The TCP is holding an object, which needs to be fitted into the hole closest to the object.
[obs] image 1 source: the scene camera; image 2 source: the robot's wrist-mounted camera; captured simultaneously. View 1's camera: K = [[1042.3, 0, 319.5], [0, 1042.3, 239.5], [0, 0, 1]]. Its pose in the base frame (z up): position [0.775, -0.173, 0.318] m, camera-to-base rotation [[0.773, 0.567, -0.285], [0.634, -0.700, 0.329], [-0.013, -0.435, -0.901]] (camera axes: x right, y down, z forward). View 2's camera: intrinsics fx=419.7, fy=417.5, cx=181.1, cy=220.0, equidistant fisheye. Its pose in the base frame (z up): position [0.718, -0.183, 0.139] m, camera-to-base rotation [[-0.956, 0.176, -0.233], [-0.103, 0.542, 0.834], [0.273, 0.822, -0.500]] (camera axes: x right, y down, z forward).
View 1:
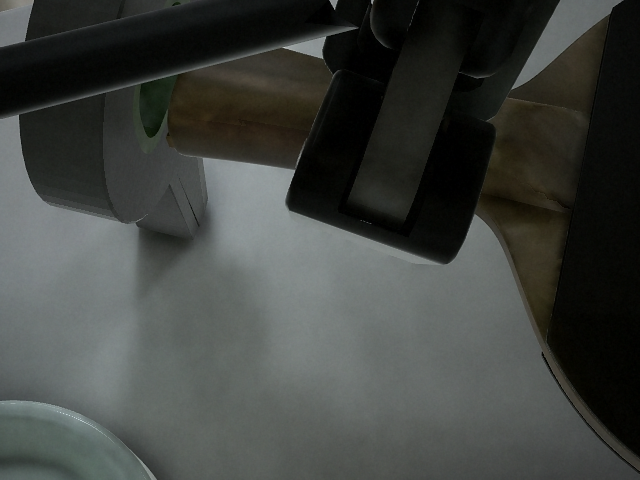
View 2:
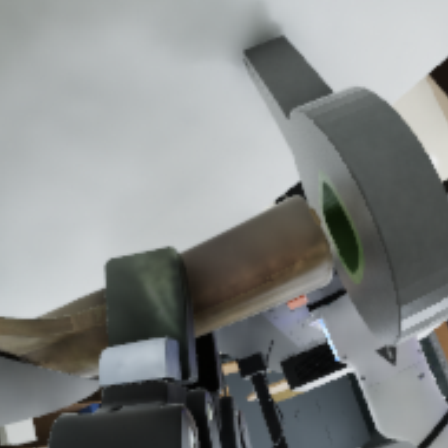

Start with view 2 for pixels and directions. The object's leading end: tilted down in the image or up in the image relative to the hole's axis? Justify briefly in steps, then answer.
Leading end at [318, 238]
50 mm back along its center line: [172, 302]
If it were straight, that would be at [171, 297]
The difference has a component of 5.0 px down in the image
At about 3.11 px/mm, that's 5.0 / 3.11 = 1.6 mm
Its back end leans asin(1.6 / 50) = 2° that way, so its leading end points up in the image
So: Up
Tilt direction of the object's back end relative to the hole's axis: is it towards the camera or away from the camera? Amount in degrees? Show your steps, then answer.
If it were straight, the object would be seen about 81° from end-on
It's seen about 80° from end-on
Its back end leans 81 - 80 = 1° towards the camera, so its leading end points away from the camera
So: Towards, 1 degree
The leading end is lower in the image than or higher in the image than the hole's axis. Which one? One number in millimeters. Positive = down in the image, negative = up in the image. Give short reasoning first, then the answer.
Leading end at [318, 238], hole at [339, 229]
Gap along the axis ≈ 8.5 mm
Pushed straight in, it lands at [342, 228]
Its miss has a component of 0.4 px up in the image
Scale that way ≈ 3.1 px/mm
Offset = 0.4 / 3.1 = 0.1 mm
So: -0.1
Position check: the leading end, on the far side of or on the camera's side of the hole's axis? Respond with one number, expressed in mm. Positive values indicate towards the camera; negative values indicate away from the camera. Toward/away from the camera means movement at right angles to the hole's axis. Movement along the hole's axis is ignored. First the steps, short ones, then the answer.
View 2: leading end at [318, 238], hole at [339, 229]
View 1: leading end at [188, 88], hole at [164, 70]
Let g be the gap along the axis, d the offset away from view 2's camera, and s the offset downward in view 2
s ≈ -0.1 mm
In view 2 it looks 7.3 mm out along the axis: 0.98 g + 0.2 d = 7.3
In view 1 it looks 3.3 mm across the axis (down is positive): -0.6 d - 0.8 s = 3.3
Solving: g = 8.5 mm, d = -5.4 mm
So: +5.4
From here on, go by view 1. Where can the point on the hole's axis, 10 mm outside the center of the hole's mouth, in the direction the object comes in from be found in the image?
[200, 78]
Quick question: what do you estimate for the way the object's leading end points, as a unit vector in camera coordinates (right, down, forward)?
[-0.96, -0.22, 0.16]
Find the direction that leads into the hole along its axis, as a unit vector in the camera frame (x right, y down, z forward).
[-0.97, -0.23, 0.12]
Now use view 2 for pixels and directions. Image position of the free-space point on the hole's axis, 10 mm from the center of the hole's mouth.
[311, 241]
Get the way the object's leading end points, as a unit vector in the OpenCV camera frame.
[0.91, -0.41, -0.10]
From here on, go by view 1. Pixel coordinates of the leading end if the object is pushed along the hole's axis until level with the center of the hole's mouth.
[157, 81]
